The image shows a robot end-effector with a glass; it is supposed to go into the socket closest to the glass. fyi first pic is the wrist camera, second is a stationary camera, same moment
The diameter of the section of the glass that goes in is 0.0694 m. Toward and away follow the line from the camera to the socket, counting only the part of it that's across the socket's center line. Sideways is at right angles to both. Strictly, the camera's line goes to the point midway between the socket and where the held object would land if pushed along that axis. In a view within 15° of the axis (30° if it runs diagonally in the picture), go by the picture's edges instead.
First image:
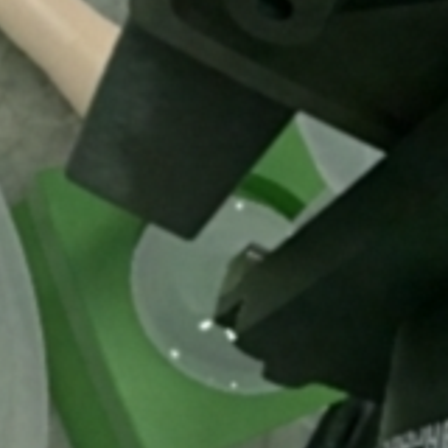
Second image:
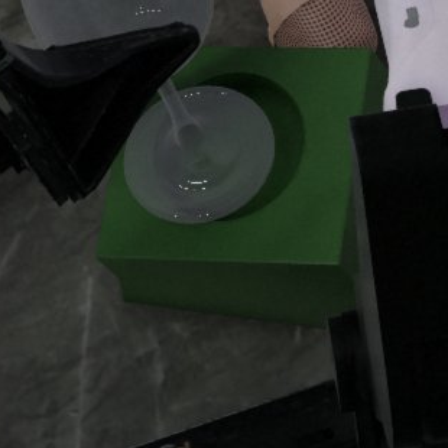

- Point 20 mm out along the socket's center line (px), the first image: (260, 253)
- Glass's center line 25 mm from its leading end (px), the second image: (186, 129)
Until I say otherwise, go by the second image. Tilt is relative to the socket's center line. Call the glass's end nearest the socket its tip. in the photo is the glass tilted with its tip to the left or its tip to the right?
left
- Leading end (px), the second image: (200, 156)
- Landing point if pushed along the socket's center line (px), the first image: (226, 298)
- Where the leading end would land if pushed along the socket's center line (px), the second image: (206, 163)
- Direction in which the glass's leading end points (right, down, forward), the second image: [0.17, 0.45, 0.88]
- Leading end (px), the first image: (234, 294)
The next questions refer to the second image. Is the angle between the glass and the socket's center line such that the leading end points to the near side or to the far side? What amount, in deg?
1° to the near side
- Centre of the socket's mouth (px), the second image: (228, 146)
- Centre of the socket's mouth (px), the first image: (240, 267)
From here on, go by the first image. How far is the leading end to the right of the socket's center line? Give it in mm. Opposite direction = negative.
-3.6
